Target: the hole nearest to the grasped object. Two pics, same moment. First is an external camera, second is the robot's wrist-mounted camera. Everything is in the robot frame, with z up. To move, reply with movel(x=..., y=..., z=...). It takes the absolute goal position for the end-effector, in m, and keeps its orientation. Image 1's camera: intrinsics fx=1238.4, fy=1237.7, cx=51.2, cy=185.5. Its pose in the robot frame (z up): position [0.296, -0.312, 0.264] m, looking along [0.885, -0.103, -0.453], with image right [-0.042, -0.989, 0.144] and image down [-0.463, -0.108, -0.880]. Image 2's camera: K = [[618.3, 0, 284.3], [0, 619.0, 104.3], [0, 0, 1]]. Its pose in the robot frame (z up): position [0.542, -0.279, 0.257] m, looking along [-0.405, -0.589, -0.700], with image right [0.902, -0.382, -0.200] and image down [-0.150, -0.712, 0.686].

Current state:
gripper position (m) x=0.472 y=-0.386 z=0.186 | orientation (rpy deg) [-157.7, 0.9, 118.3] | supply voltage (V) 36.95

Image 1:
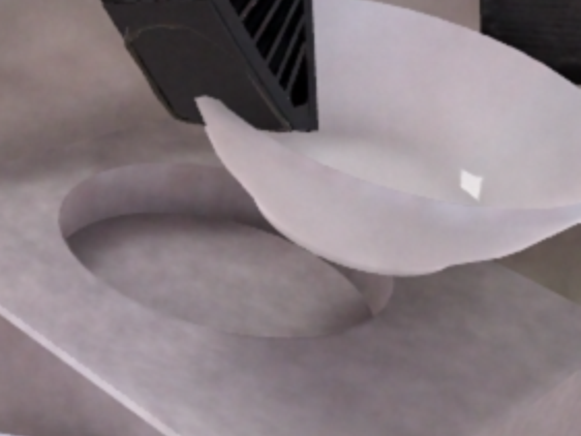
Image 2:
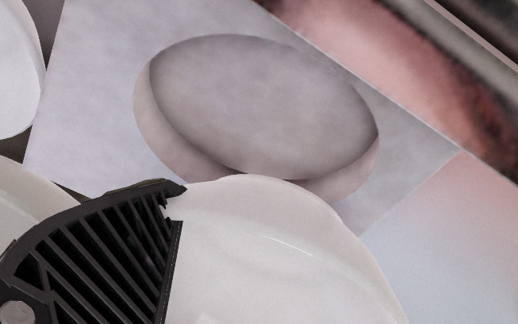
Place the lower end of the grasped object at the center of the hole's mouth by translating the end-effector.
movel(x=0.474, y=-0.366, z=0.177)

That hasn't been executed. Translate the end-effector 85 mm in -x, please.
movel(x=0.387, y=-0.386, z=0.186)
